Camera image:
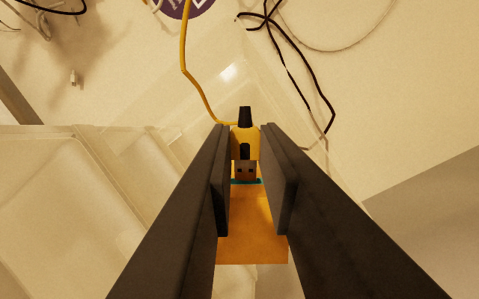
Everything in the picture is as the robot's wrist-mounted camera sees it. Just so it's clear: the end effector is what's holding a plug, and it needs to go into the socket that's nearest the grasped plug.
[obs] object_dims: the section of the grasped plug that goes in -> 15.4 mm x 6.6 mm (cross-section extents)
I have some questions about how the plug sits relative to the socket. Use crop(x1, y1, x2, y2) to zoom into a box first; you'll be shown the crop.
crop(140, 80, 290, 230)
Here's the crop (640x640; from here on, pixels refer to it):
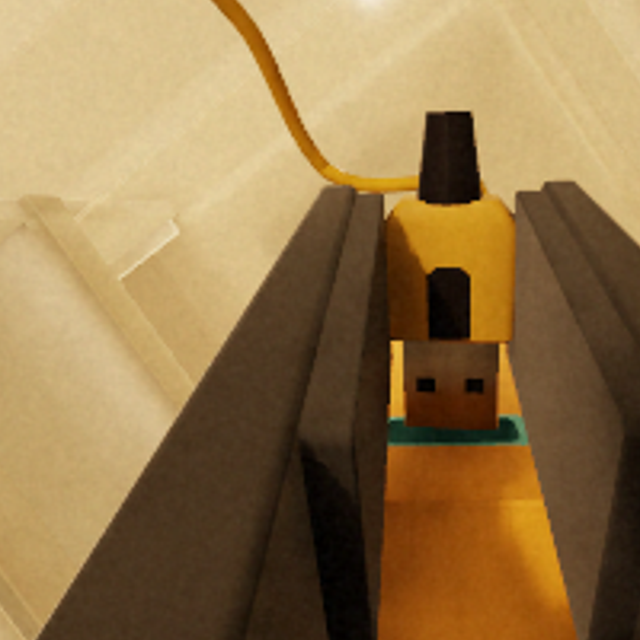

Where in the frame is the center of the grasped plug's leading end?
(451, 420)

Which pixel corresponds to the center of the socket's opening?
(452, 429)

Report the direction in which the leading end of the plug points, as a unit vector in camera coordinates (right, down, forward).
[0.02, 0.95, 0.31]

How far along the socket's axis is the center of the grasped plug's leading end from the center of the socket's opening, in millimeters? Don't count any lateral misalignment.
2.6 mm

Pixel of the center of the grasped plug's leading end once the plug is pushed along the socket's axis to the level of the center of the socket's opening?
(451, 438)

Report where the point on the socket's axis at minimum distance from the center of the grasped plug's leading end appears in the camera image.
(451, 411)

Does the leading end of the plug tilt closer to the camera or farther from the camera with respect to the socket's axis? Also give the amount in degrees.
9.5 deg farther

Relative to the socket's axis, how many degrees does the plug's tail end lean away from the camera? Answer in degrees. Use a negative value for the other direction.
-9.5

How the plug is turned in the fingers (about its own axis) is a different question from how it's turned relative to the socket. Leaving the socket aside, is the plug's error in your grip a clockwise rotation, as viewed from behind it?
Yes

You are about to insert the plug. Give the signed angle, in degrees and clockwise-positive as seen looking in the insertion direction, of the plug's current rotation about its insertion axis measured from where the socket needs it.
+5.6°

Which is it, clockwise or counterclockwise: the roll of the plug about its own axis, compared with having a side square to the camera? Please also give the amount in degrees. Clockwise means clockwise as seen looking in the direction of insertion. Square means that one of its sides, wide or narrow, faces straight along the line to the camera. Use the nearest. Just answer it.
3.3 deg clockwise

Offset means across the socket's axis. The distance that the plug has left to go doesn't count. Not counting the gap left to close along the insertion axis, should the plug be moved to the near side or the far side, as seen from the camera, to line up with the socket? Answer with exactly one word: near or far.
far
